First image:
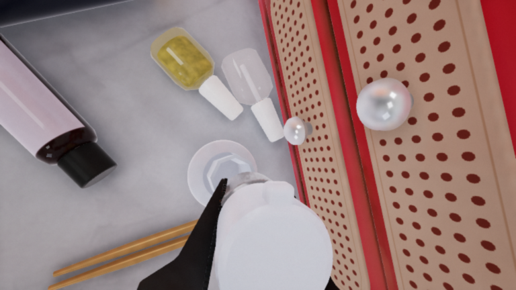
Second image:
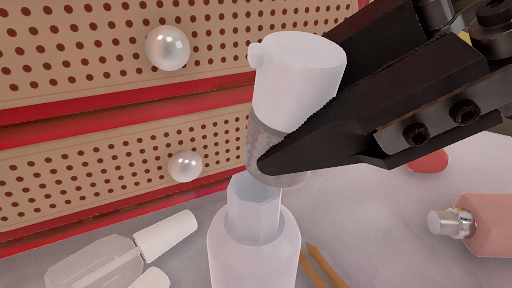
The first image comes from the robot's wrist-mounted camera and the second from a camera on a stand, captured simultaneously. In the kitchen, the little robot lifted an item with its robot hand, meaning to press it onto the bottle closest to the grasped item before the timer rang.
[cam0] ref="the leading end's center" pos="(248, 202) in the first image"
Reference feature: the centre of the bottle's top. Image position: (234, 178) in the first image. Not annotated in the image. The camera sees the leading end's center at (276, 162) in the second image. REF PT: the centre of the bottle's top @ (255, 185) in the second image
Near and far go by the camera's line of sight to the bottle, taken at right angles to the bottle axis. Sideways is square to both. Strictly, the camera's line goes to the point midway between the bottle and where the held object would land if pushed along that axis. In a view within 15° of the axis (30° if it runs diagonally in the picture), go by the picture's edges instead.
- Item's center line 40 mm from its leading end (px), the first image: (272, 251)
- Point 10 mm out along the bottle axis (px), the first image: (240, 180)
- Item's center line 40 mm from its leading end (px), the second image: (300, 62)
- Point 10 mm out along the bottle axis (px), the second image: (255, 163)
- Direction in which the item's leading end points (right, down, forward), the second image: [-0.12, 0.74, 0.66]
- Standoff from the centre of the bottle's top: 5.2 mm
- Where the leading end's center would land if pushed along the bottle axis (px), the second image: (276, 173)
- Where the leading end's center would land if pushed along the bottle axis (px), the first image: (245, 199)

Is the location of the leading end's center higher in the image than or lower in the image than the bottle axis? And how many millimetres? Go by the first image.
Lower, 5.9 mm

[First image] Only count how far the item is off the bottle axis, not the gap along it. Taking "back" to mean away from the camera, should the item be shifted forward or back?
forward

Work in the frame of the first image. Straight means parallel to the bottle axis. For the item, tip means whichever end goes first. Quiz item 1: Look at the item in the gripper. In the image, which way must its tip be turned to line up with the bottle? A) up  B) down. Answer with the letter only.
B

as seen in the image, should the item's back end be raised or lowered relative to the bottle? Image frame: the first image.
it should be raised.

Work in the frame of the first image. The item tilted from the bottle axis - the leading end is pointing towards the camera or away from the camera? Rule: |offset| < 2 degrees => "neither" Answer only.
Away

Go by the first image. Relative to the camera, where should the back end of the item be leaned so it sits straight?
Away from the camera

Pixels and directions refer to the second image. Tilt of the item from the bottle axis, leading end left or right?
Left
